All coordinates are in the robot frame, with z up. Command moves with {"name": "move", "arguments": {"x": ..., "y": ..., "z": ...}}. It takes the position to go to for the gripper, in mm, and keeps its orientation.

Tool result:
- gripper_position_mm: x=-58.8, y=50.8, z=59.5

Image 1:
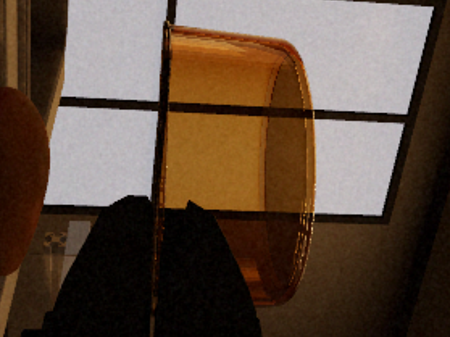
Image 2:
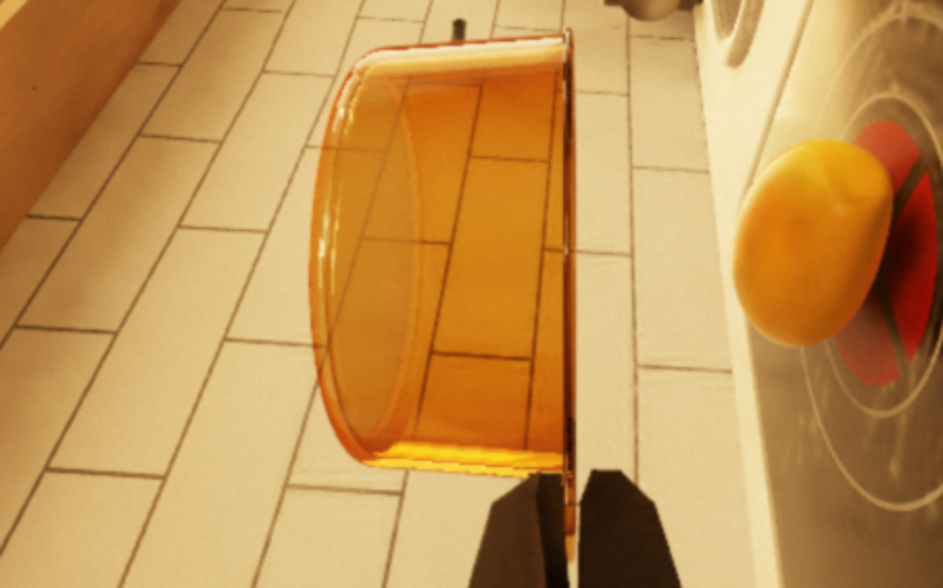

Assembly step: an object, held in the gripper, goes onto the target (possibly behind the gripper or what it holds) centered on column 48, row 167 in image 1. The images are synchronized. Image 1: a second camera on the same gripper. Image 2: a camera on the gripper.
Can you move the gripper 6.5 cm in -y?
{"name": "move", "arguments": {"x": -58.8, "y": -14.2, "z": 59.5}}
